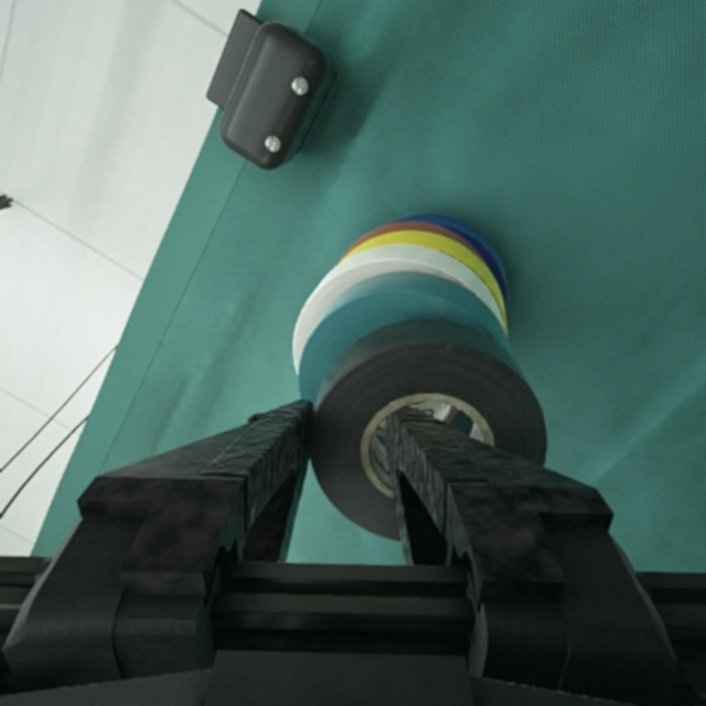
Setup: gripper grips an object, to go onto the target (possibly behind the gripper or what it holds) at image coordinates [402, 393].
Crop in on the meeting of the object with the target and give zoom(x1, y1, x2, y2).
zoom(180, 160, 590, 570)
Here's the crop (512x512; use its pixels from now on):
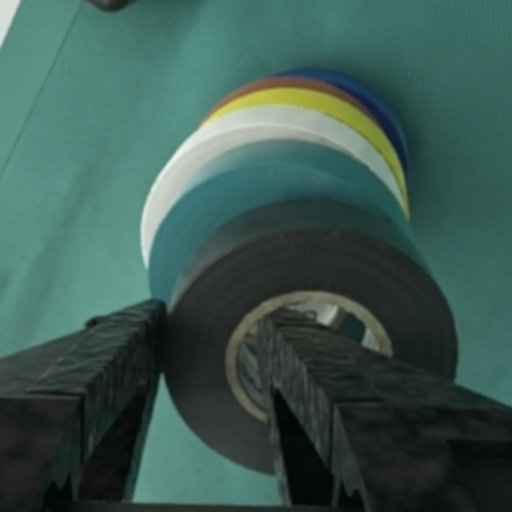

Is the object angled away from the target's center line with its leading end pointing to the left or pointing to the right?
left

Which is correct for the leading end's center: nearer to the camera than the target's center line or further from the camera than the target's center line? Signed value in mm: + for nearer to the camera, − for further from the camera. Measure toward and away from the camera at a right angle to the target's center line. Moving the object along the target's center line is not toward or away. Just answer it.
-3

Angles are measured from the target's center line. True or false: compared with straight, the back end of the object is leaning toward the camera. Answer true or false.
true

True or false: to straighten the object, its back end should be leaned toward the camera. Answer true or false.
false

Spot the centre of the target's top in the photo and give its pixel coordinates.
(277, 291)

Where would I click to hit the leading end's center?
(303, 323)

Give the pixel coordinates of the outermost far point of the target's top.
(258, 397)

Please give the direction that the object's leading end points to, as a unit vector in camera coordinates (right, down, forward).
[0.05, -0.39, 0.92]

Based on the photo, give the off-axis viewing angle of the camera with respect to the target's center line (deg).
31°

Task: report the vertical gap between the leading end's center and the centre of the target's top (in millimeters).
7 mm

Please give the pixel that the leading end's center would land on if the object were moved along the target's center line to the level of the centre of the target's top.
(305, 307)
